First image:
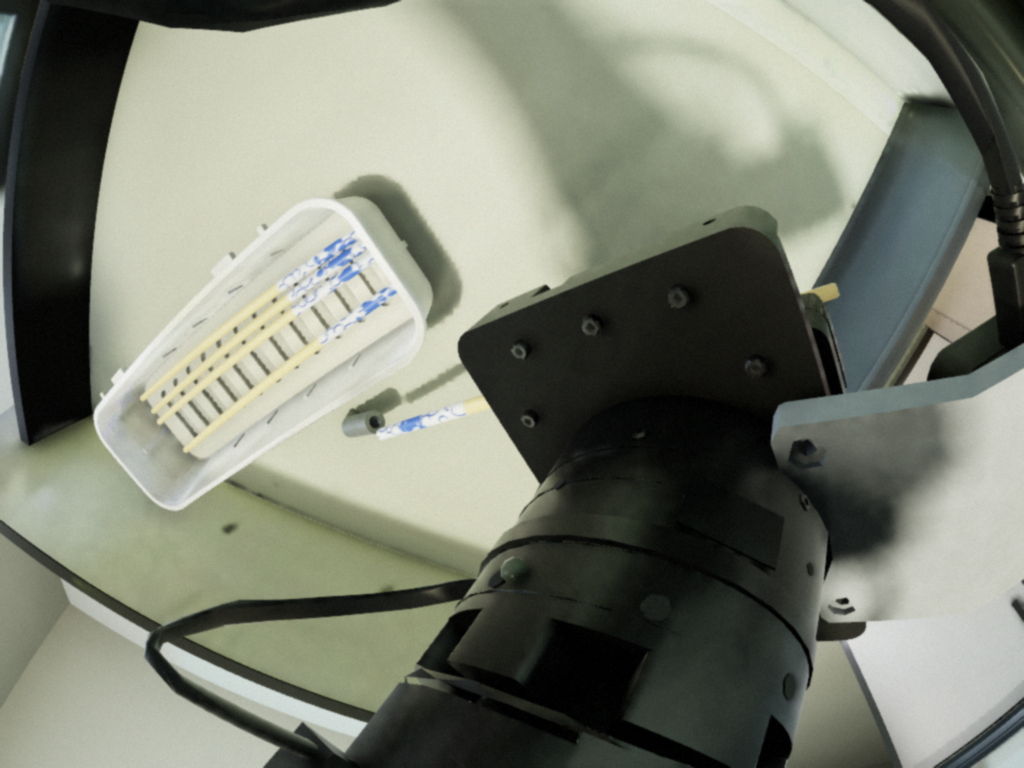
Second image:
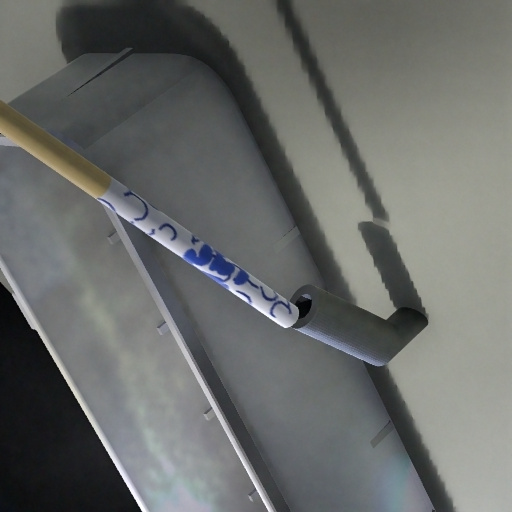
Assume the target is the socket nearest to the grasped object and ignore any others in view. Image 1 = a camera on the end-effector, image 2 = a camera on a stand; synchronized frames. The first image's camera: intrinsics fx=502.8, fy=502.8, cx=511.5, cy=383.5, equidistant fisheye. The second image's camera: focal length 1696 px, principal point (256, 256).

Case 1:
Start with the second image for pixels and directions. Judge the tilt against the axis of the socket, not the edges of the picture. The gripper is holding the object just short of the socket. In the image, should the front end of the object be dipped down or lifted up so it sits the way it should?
up

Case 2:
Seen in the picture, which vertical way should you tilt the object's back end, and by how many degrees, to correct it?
Down, 8.2°

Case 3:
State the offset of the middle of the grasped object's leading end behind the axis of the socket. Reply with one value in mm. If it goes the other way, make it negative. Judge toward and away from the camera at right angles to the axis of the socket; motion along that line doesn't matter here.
-6.5

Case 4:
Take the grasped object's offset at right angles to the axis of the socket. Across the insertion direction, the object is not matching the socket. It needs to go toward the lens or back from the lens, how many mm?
Back from the lens, 6.5 mm.
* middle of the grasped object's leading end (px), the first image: (380, 434)
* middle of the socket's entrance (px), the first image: (375, 422)
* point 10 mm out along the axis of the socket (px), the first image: (382, 420)
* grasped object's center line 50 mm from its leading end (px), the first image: (434, 417)
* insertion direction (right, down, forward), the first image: [-0.68, 0.16, 0.72]
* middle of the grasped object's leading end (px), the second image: (291, 318)
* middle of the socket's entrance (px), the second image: (302, 306)
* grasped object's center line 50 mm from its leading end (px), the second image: (168, 233)
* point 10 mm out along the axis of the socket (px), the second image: (277, 294)
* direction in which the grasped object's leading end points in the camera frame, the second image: [0.68, 0.48, 0.55]
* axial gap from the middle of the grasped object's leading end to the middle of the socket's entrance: 6.8 mm
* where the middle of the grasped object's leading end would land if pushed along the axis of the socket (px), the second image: (308, 326)
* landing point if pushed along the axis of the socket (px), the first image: (375, 435)

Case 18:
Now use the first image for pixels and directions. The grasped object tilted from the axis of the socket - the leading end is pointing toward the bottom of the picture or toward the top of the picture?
down

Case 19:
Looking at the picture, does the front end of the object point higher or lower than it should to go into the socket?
lower

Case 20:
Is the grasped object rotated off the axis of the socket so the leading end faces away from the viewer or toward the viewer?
toward

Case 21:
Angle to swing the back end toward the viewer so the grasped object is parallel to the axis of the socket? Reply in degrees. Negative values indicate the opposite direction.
6.9
